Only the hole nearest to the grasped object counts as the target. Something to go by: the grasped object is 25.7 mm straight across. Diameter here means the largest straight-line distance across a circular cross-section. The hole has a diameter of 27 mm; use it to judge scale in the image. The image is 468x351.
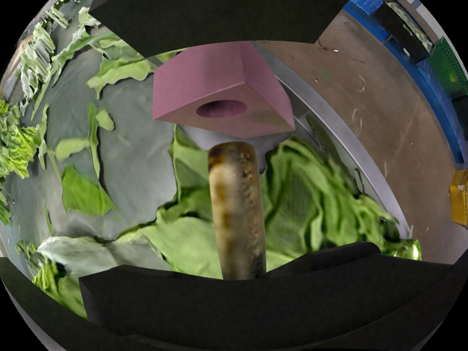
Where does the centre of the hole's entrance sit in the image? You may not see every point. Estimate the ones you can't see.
(221, 110)

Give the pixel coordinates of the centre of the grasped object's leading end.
(230, 146)

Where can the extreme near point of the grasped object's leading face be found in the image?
(230, 140)

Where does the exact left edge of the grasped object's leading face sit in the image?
(208, 148)

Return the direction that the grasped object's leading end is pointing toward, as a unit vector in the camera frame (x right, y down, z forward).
[-0.11, -0.99, 0.04]

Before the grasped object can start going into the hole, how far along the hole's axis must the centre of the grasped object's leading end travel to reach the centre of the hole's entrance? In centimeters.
1.9 cm

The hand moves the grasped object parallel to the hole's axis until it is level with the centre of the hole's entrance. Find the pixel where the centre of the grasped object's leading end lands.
(227, 110)

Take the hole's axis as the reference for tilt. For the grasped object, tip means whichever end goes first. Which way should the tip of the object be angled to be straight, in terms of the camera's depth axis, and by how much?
Toward the camera, 5°

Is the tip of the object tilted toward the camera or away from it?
away

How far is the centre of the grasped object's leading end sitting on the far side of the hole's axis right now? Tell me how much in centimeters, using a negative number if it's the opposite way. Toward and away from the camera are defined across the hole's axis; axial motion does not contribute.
0.2

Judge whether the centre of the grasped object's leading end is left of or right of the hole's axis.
Right

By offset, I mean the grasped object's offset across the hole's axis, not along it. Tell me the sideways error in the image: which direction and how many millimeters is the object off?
Right, 3 mm
